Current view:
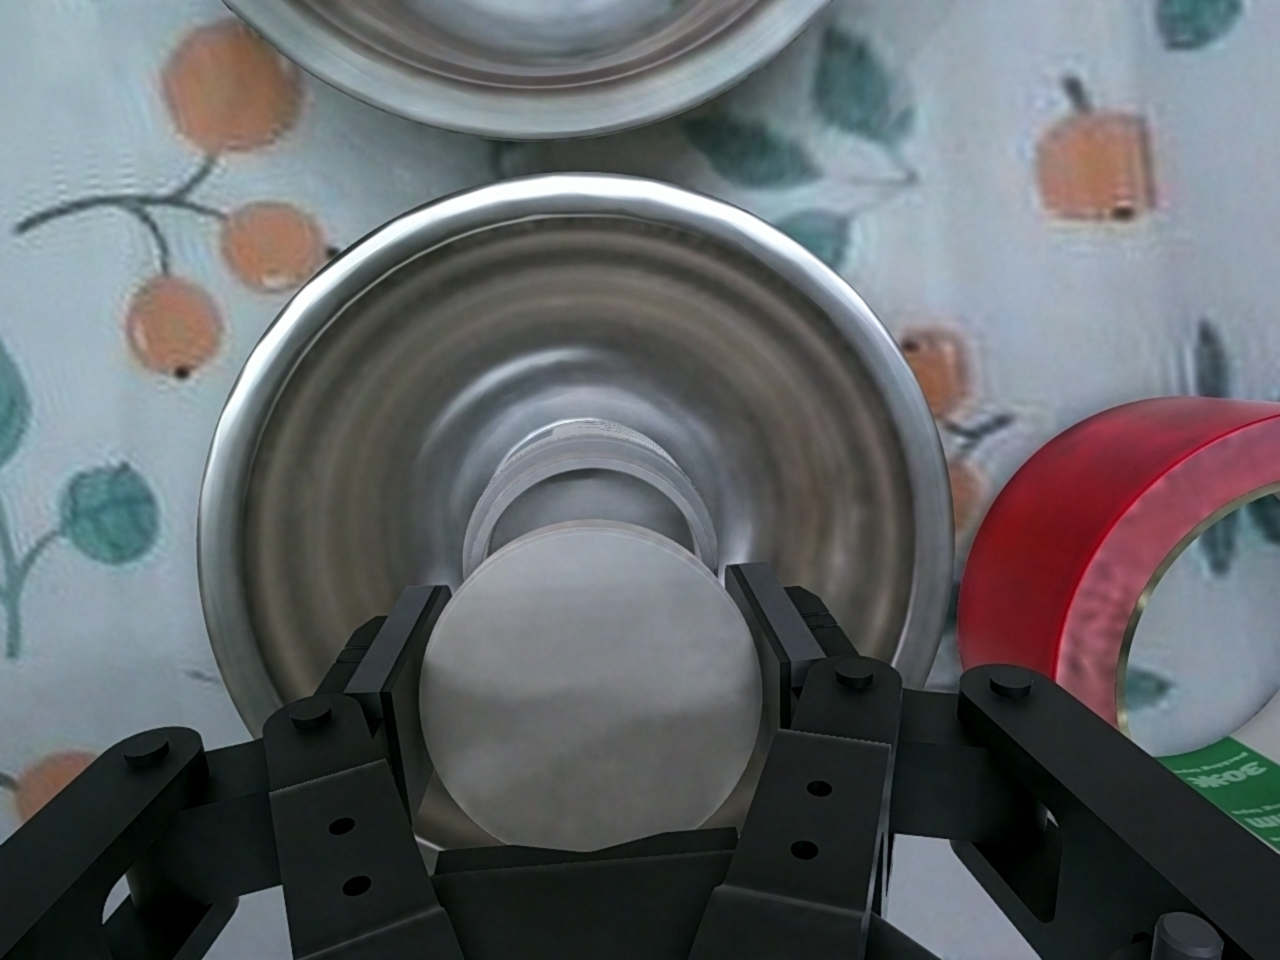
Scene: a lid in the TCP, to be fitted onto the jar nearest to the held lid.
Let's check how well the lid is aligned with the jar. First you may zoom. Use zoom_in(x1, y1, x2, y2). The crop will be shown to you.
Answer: zoom_in(210, 190, 920, 900)
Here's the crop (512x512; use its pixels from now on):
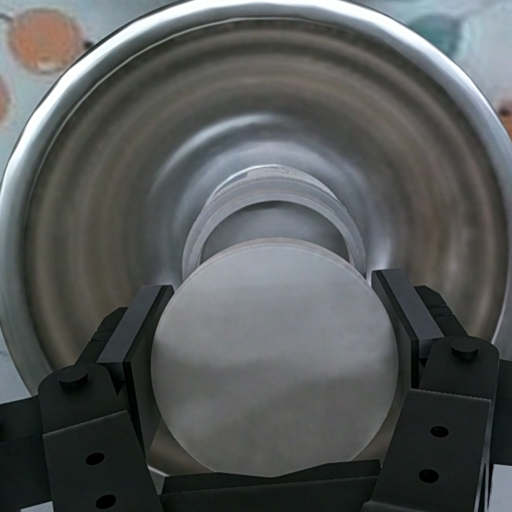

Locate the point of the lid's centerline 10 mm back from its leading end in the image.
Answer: (275, 363)

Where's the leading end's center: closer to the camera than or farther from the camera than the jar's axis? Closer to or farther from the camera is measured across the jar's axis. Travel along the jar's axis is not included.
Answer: Farther

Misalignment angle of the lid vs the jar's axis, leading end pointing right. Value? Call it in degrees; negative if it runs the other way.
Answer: +1

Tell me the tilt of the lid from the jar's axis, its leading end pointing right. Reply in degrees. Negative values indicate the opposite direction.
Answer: +1

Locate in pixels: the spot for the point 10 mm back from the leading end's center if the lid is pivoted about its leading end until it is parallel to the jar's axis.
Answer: (276, 368)

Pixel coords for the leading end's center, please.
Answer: (276, 351)

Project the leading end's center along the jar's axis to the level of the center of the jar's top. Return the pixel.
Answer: (275, 329)

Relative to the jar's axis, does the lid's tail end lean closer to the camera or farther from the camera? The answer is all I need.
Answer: Closer

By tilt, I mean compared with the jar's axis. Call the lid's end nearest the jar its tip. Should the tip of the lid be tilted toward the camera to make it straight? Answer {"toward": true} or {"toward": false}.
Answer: {"toward": true}

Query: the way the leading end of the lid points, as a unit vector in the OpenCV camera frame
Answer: [-0.04, -0.05, 1.00]

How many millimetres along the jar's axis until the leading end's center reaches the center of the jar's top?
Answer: Unclear from nearly end-on: roughly 11 to 29 mm. A look from the side would help.

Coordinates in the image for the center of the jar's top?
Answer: (276, 280)

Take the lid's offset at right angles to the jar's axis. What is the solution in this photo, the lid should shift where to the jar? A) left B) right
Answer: B

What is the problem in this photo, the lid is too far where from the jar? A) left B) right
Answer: A
